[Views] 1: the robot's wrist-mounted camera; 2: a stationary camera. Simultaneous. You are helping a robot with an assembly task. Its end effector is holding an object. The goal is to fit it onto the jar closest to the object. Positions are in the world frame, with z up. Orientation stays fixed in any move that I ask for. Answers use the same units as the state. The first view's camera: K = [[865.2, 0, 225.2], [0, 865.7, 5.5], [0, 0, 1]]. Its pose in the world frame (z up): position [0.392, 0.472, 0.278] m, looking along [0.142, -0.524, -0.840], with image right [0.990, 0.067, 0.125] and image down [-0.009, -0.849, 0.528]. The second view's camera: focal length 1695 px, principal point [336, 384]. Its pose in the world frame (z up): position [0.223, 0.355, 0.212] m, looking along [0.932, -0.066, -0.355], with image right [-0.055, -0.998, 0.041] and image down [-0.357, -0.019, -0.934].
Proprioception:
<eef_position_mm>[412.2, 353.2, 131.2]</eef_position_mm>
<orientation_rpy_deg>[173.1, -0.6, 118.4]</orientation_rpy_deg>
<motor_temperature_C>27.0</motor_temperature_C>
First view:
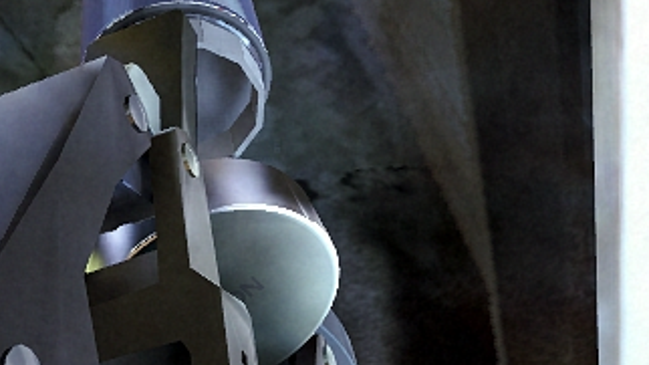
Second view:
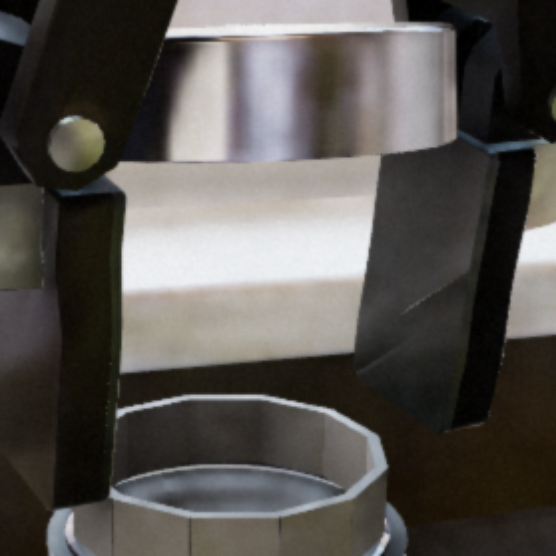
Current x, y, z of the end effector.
[412.2, 353.2, 131.2]

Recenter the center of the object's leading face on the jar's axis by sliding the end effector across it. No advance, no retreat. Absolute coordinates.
[411.0, 356.1, 131.2]
